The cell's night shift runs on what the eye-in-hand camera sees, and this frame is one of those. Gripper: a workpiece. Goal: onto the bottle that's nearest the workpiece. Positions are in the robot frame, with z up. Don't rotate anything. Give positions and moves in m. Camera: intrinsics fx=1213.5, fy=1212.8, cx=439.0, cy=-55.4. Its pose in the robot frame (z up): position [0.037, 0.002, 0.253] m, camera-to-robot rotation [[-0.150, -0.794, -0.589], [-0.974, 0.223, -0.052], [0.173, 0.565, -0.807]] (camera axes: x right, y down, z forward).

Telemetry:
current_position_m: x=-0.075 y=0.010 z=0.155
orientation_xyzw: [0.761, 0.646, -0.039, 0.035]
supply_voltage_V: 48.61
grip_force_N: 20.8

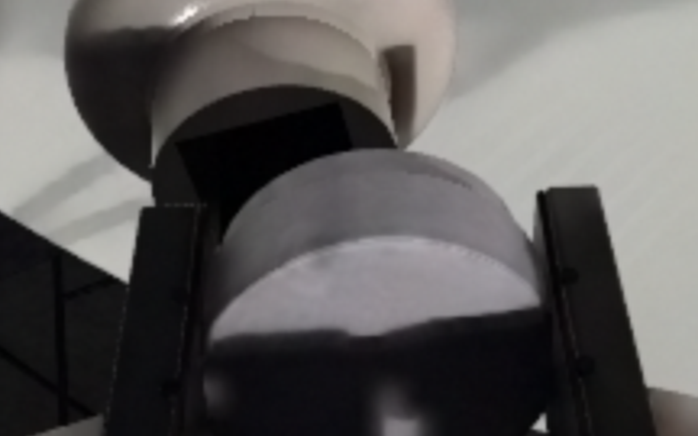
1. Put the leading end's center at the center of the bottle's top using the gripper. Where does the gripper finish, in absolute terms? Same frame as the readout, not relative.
x=-0.074 y=0.020 z=0.138
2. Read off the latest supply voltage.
48.61 V
